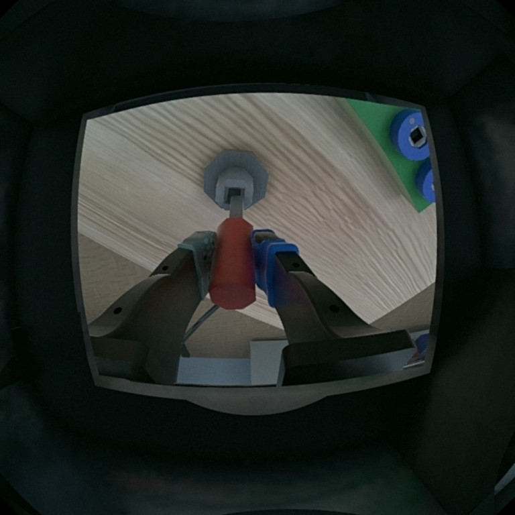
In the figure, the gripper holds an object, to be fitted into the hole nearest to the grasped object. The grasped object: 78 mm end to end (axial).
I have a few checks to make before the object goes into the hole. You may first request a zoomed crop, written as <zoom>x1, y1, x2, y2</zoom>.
<zoom>170, 150, 270, 250</zoom>
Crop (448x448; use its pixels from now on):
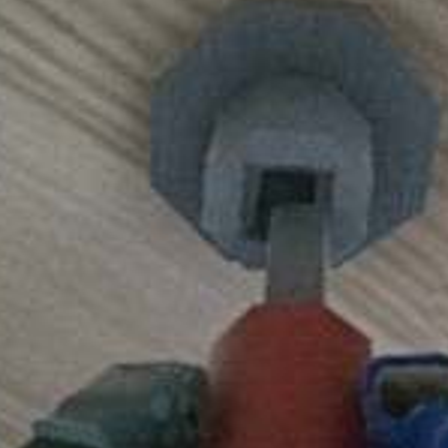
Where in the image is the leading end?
(301, 222)
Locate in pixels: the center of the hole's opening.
(285, 205)
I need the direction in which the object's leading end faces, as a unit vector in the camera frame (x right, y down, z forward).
[-0.04, -0.69, 0.73]
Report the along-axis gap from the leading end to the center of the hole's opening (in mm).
2.0 mm
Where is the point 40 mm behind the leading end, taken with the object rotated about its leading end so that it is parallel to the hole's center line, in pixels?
(290, 394)
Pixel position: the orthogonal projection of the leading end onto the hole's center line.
(285, 211)
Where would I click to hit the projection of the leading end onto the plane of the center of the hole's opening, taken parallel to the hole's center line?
(302, 215)
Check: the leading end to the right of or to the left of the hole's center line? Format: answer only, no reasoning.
right
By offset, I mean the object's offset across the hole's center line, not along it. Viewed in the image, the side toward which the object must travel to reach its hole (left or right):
Left
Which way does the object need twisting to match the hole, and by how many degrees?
Clockwise, 9°
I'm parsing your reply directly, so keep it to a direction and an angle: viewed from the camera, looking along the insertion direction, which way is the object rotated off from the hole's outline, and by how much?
counterclockwise 9°
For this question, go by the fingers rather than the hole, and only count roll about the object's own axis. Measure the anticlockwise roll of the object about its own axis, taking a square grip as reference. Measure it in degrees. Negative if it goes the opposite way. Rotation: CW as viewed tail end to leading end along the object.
1
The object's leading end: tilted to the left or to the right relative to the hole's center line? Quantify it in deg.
0°
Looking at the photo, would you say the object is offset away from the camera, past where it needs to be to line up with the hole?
Yes
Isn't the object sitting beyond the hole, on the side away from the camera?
Yes
